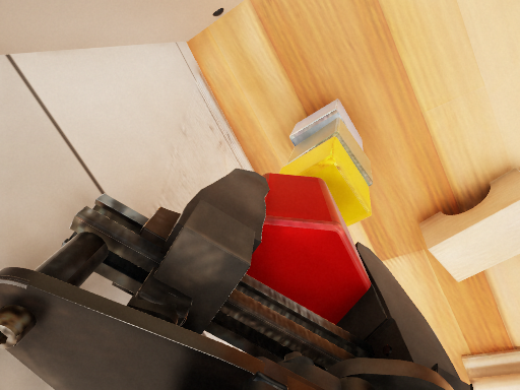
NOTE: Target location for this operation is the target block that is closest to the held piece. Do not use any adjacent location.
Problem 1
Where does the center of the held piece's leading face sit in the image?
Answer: [288, 221]

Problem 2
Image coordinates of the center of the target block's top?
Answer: [319, 205]

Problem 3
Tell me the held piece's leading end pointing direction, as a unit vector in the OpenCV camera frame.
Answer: [0.06, -0.34, 0.94]

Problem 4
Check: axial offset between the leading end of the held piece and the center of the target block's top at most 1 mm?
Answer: No

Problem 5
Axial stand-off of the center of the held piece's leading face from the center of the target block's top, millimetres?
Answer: 8.5 mm

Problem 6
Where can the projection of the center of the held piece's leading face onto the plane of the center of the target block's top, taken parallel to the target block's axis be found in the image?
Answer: [291, 211]

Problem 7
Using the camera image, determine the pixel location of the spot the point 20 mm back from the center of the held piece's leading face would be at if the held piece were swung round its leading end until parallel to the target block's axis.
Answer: [278, 252]

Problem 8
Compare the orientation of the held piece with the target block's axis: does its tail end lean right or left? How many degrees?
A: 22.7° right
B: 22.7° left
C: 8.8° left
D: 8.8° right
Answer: D

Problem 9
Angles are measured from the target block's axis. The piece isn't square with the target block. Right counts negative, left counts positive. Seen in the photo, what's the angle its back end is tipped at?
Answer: -8.8°

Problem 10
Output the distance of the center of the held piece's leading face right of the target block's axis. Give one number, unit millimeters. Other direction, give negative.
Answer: -9.9

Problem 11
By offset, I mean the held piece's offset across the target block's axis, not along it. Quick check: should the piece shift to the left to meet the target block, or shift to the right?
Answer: It should shift to the right.

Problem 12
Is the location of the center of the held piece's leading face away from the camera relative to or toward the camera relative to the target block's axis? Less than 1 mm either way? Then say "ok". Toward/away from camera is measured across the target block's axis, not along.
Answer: Away

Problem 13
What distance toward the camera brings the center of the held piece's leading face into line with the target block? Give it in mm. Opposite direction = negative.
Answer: 5.7

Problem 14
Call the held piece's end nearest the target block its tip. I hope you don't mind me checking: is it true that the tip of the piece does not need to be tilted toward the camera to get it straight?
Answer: No

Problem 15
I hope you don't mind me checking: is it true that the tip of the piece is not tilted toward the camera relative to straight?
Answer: Yes
